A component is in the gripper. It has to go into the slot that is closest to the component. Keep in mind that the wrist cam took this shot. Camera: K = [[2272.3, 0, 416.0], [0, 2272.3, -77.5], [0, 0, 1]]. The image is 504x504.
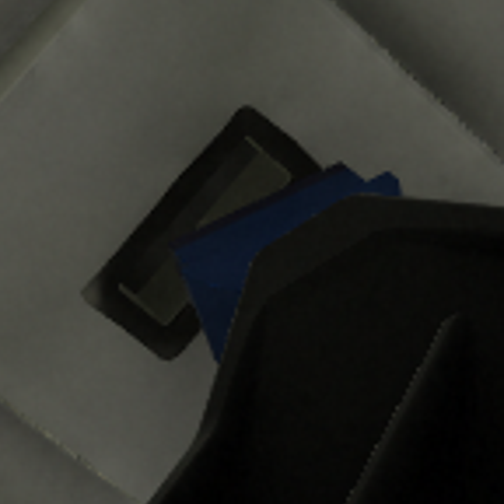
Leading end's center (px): (265, 231)
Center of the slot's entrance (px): (207, 232)
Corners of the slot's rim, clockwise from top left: (246, 133), (298, 179), (169, 331), (115, 287)
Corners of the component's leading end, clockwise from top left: (166, 243), (340, 160), (360, 219), (189, 303)
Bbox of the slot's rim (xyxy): [115, 133, 298, 331]
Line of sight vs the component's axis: 28°
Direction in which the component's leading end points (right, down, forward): [-0.40, -0.19, 0.89]
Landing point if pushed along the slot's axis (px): (232, 203)

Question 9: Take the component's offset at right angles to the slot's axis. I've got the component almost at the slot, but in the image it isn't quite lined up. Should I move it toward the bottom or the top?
bottom

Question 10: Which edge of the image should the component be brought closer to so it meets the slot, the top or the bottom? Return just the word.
bottom

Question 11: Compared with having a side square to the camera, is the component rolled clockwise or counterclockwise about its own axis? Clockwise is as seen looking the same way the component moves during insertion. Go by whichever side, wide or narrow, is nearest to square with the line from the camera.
Clockwise

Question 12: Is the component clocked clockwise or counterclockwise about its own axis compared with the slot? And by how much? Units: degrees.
Clockwise, 27°

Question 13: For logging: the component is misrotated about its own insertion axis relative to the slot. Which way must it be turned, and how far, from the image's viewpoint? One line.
counterclockwise 27 degrees
